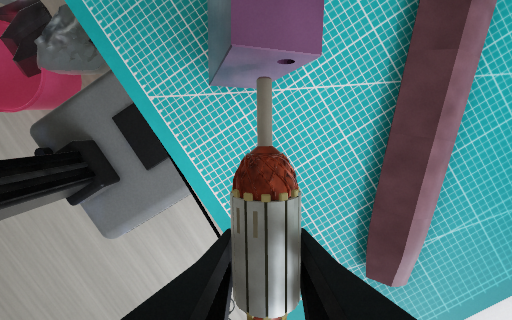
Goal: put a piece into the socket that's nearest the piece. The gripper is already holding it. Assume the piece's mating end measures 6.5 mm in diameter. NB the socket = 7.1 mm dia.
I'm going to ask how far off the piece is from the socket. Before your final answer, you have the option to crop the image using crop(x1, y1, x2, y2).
crop(210, 30, 330, 150)
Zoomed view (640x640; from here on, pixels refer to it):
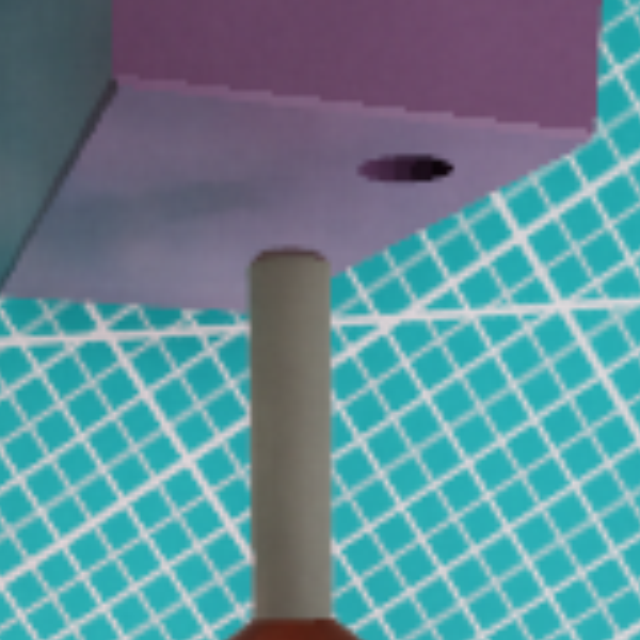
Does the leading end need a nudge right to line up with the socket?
yes
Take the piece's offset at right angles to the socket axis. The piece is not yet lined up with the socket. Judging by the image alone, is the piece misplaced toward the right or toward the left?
Toward the left
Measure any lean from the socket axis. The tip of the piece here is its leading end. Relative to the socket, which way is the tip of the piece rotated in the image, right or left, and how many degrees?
Left, 1.6 degrees
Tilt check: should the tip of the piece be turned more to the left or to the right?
right
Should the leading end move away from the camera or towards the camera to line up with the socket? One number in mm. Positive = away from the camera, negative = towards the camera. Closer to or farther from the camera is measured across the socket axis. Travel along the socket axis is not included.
-2.0
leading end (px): (289, 255)
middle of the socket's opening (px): (405, 169)
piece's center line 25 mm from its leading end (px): (292, 574)
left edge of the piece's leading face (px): (246, 256)
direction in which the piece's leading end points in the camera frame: [-0.02, -0.99, -0.12]
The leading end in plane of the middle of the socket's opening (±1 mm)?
no
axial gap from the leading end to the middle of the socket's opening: 5.8 mm
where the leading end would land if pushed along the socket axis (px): (290, 178)
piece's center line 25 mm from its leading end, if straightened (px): (284, 574)
